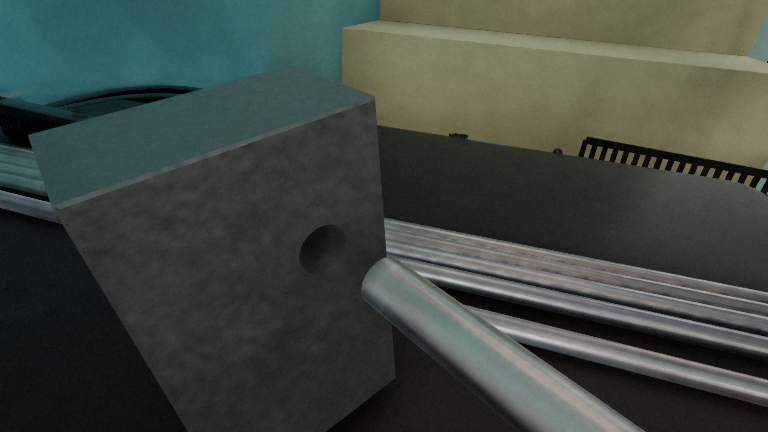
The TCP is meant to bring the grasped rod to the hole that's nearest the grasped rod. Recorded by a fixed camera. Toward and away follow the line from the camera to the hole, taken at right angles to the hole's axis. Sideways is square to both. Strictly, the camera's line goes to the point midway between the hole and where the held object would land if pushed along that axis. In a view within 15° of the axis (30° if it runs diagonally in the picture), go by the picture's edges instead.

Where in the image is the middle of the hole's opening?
(323, 249)

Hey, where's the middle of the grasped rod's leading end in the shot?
(381, 279)

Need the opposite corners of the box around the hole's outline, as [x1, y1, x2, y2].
[299, 224, 345, 273]

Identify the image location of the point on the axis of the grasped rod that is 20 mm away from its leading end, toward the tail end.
(449, 332)

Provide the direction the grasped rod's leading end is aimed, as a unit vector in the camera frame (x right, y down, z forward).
[-0.64, -0.39, 0.66]

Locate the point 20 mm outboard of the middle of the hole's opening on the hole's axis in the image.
(375, 293)

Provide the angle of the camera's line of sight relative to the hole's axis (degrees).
45.4

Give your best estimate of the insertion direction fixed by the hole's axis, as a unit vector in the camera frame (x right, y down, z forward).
[-0.64, -0.41, 0.65]

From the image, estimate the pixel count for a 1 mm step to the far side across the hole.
2.9

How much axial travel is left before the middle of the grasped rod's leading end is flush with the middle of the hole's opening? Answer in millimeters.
17.1 mm

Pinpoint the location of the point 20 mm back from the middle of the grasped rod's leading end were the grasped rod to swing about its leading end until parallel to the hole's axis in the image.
(448, 333)

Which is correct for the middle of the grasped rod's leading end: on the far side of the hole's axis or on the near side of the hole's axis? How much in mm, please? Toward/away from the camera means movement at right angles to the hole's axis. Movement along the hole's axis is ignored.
2.6 mm to the far side

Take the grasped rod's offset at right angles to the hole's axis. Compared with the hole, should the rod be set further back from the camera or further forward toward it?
Further forward

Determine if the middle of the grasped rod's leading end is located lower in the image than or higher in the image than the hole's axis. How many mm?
3.1 mm higher

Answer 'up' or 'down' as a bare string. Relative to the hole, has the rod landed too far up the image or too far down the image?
up

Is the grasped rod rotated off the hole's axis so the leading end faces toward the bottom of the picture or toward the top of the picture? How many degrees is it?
0.9 degrees down

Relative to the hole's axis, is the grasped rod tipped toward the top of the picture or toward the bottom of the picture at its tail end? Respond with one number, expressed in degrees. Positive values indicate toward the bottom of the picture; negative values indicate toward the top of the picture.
-0.9

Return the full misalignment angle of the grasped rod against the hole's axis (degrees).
1.1

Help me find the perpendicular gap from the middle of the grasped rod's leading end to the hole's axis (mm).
4.1
